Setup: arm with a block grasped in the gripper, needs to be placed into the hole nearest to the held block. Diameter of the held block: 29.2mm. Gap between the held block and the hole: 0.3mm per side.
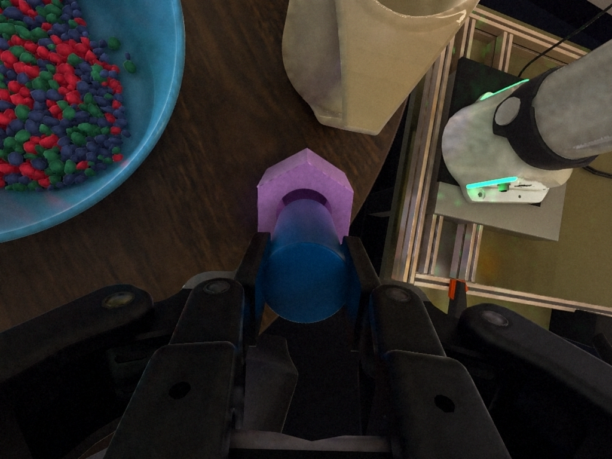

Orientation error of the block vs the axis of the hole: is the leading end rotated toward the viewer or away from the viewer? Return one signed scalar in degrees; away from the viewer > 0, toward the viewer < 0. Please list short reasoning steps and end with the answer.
If it were straight, the block would be seen about 25° from end-on
It's seen about 18° from end-on
Its rear end leans 25 - 18 = 7° toward the viewer, so its leading end points away from the viewer
So: 7
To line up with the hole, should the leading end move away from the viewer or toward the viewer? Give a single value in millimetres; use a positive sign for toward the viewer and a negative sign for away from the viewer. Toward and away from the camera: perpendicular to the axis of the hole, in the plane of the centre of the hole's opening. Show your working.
Leading end at x=305, y=226, hole at x=304, y=215
Gap along the axis ≈ 4.8 mm
Pushed straight in, it lands at x=305, y=222
Its miss has a component of 6.6 px away from the viewer
Scale that way ≈ 1.73 px/mm
Offset = 6.6 / 1.73 = 3.8 mm
So: 3.8
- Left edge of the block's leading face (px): x=276, y=225
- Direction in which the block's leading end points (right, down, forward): [-0.01, -0.33, 0.94]
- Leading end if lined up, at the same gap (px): x=304, y=219
